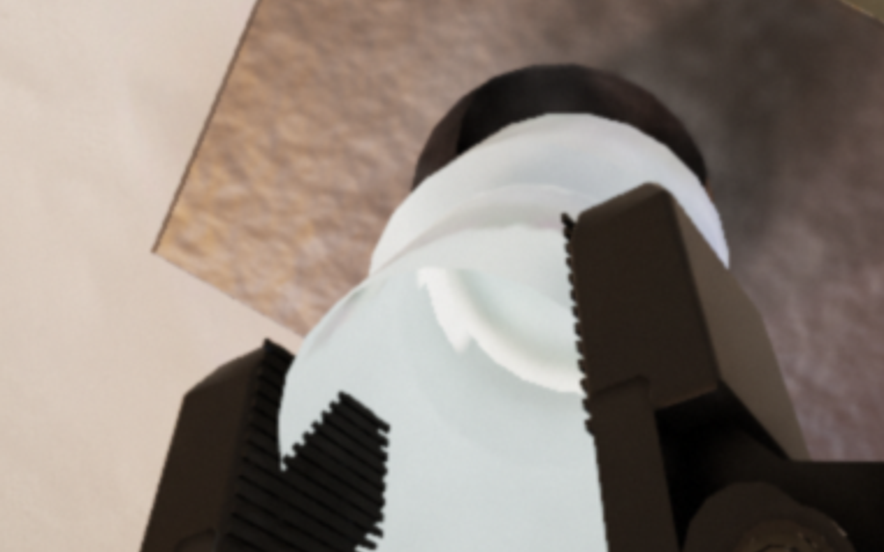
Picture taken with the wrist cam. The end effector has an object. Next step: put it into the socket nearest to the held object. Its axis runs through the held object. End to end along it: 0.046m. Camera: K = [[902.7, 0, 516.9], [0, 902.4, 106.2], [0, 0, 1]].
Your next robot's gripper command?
Swing the object's tail end 5° right, pivoting on its leading end. Move the object 3.6 mm left and 3.0 mm to the near side. Then slide it straight in.
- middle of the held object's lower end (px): [573, 263]
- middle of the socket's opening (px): [557, 218]
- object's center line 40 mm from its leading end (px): [478, 432]
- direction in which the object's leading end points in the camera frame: [0.25, -0.17, 0.95]
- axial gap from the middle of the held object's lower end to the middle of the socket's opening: 4.8 mm
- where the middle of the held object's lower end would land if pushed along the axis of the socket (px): [577, 249]
